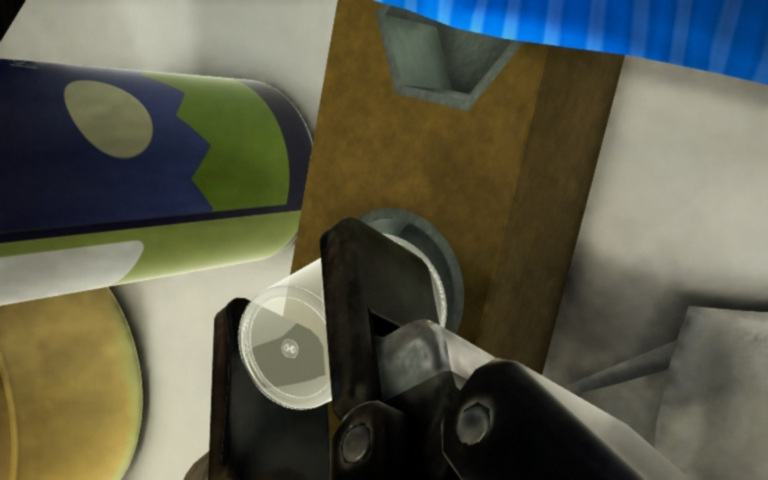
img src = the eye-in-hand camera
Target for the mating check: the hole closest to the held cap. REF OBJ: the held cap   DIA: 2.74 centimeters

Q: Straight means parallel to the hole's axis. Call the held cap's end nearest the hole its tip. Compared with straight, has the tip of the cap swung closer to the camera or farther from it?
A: farther
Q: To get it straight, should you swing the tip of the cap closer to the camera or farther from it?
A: closer
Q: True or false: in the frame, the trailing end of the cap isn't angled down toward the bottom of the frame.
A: False
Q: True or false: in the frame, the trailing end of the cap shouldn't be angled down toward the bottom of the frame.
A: True
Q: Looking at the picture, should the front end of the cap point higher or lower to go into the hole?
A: lower
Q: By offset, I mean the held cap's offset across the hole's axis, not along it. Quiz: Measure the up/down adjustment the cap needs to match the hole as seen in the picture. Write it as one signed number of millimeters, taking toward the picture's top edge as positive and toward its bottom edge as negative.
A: +1.9 mm
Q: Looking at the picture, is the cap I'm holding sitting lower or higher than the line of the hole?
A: lower
